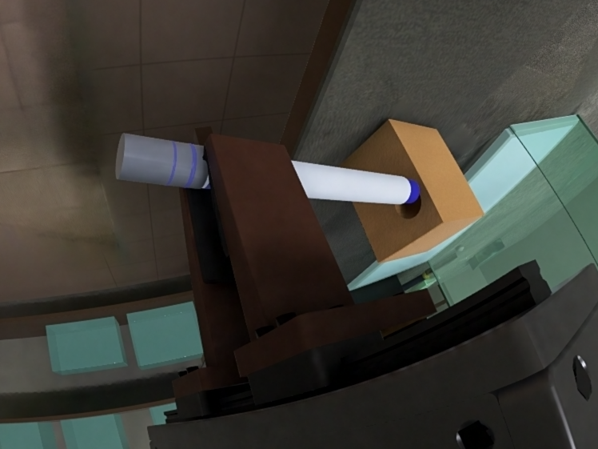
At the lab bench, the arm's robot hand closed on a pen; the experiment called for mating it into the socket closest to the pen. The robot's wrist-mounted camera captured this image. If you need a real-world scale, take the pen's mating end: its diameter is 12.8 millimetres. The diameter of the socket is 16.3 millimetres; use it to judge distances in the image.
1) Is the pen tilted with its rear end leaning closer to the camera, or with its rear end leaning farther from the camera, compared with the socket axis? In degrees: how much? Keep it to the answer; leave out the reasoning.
farther, 4 degrees

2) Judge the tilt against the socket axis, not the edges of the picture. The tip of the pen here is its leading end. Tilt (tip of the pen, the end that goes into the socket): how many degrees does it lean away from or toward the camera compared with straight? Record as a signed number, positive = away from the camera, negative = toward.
-4°

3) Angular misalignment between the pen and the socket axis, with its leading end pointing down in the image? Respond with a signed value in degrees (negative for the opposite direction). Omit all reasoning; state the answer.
+5

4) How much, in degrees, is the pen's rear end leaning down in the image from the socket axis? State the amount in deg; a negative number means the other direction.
-5

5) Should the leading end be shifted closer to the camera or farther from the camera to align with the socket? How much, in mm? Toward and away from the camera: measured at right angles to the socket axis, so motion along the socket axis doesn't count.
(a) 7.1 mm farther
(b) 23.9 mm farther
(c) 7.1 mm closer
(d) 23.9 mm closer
a

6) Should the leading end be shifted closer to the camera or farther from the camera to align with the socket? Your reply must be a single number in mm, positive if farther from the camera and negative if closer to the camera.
+7.1

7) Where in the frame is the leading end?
(410, 191)

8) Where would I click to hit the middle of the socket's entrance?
(407, 202)

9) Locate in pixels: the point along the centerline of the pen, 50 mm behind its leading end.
(331, 182)

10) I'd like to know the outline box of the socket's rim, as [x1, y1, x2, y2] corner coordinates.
[394, 186, 421, 219]

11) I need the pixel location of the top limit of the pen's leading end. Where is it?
(410, 179)

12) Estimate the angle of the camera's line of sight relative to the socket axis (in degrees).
34 degrees

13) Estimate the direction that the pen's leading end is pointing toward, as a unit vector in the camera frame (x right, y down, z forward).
[0.86, 0.15, 0.50]

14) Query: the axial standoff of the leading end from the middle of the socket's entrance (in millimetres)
7.8 mm

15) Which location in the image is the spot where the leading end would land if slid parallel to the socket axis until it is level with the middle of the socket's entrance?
(419, 191)
